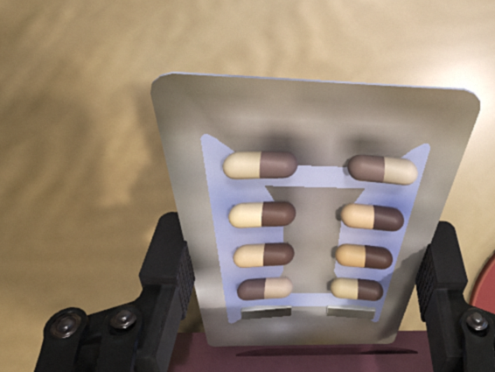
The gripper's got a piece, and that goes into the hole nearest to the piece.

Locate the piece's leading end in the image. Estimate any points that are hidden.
(303, 344)
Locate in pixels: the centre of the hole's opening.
(328, 351)
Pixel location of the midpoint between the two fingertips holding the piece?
(310, 249)
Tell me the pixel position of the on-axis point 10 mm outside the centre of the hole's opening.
(331, 332)
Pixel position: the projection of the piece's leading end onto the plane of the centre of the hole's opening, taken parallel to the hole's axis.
(302, 350)
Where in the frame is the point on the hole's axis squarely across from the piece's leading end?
(329, 345)
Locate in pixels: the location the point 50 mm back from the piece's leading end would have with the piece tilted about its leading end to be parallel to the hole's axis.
(311, 235)
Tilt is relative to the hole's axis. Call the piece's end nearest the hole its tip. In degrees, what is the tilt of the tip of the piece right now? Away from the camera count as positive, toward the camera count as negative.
+10°
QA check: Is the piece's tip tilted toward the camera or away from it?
The tip is tilted 10° away from the camera.
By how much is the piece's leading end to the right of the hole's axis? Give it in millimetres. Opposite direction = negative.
-9
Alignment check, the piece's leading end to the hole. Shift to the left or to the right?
Right
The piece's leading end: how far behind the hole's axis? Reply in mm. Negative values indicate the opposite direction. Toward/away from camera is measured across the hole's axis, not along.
0
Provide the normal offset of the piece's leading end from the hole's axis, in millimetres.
9 mm
